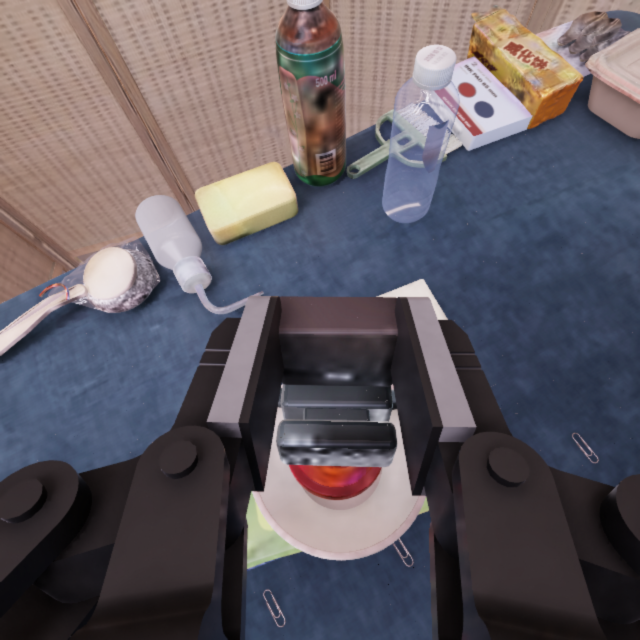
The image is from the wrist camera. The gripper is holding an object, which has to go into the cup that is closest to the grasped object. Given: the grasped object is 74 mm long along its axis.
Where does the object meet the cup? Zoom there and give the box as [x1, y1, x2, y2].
[150, 260, 530, 640]
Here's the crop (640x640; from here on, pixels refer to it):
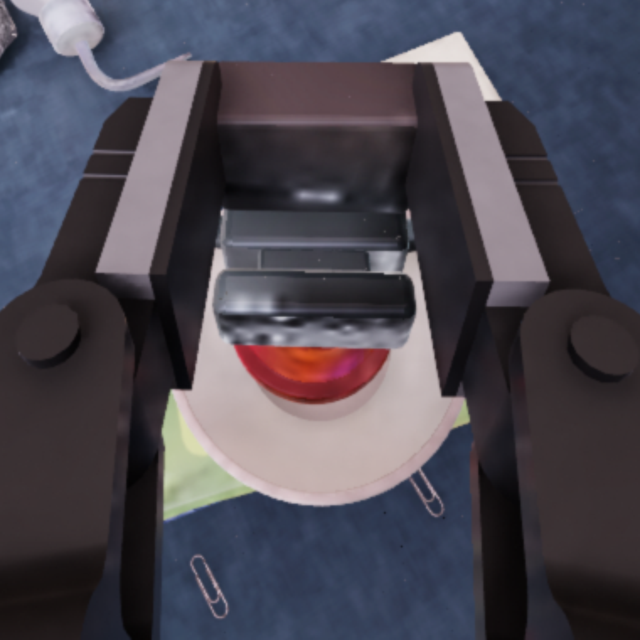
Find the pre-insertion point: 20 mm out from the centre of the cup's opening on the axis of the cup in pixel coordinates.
[314, 318]
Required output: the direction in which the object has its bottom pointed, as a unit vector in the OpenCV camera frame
[0.02, 0.67, 0.74]
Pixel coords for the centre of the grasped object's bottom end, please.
[311, 321]
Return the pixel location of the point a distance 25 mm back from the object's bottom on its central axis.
[312, 270]
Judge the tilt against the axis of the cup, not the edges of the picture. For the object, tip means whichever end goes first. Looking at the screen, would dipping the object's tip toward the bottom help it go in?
No
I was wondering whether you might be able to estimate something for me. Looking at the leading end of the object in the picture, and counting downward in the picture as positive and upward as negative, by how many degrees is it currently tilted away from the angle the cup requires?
+19°
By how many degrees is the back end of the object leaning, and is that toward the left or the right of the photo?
3°, toward the right.
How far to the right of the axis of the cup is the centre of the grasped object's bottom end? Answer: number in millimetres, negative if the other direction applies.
-1
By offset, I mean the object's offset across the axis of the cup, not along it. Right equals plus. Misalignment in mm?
-1 mm
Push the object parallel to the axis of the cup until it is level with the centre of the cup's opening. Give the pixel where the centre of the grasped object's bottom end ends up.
[312, 323]
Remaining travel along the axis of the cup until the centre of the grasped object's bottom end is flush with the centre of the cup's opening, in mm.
Unclear from nearly end-on: probably 0 to 14 mm. A look from the side would help.
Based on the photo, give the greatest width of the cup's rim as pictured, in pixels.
307
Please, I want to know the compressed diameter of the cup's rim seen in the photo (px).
285
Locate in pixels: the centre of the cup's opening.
[317, 324]
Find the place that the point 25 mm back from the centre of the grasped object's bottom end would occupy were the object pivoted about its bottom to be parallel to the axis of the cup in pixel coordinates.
[307, 311]
